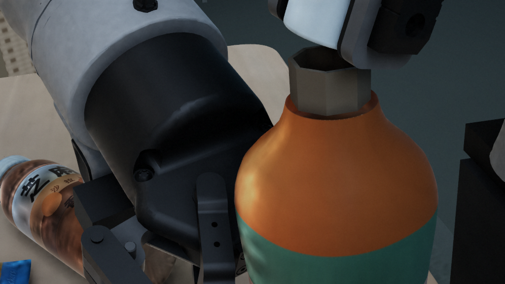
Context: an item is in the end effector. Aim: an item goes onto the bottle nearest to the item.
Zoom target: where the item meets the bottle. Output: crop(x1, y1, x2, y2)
crop(250, 0, 400, 150)
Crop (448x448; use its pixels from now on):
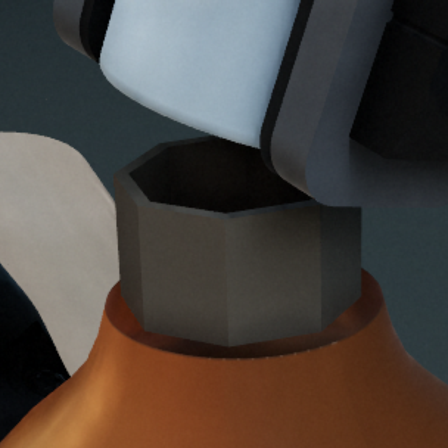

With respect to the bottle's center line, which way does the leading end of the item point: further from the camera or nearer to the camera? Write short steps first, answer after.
If it were straight, the item would be seen about 71° from end-on
It's seen about 77° from end-on
Its back end leans 77 - 71 = 6° further from the camera, so its leading end points nearer to the camera
=> nearer

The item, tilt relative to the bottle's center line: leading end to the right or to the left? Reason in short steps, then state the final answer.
Leading end at (243, 108)
10 mm back along its center line: (275, 8)
If it were straight, that would be at (241, 6)
The difference has a component of 33.6 px to the right
At about 10.67 px/mm, that's 33.6 / 10.67 = 3.1 mm
Its back end leans asin(3.1 / 10) = 18° that way, so its leading end points to the left
=> left

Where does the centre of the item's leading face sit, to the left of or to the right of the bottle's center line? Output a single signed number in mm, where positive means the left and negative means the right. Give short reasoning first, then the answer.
Leading end at (243, 108), bottle at (236, 171)
Gap along the axis ≈ 6.7 mm
Pushed straight on, it lands at (244, 172)
Its miss has a component of 8.8 px to the right
Scale that way ≈ 10.22 px/mm
Offset = 8.8 / 10.22 = 0.9 mm
=> -0.9
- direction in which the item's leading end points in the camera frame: [-0.25, 0.88, 0.41]
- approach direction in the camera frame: [0.08, 0.88, 0.47]
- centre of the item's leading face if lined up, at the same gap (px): (234, 107)
